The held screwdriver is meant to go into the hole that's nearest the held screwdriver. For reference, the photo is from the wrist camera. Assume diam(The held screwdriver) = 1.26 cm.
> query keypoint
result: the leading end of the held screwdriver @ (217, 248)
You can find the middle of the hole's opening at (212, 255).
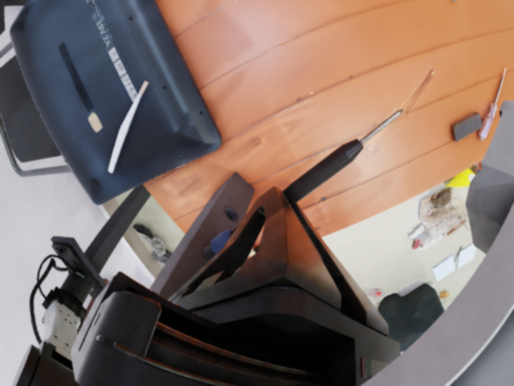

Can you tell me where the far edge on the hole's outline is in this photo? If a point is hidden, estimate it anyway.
(218, 250)

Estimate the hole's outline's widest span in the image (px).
22 px

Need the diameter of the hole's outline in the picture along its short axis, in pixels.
15 px

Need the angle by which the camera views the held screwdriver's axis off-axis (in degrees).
46°

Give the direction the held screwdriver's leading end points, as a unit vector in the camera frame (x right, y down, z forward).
[-0.69, 0.55, 0.47]

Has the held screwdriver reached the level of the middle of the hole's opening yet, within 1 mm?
no

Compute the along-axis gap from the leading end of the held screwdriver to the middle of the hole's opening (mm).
7.3 mm

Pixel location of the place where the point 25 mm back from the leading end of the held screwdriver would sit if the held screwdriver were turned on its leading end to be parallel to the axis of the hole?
(242, 228)

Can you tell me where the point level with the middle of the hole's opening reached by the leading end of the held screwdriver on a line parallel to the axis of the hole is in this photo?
(210, 253)

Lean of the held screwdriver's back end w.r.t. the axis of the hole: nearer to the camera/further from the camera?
nearer

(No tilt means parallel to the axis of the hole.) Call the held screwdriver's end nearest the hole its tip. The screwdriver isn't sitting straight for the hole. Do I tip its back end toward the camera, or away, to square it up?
Away

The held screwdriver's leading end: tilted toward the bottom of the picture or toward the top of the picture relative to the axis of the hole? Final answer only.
up

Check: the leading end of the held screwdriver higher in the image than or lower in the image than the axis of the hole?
higher

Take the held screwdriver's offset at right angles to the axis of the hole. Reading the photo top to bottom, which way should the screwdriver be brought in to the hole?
Toward the bottom
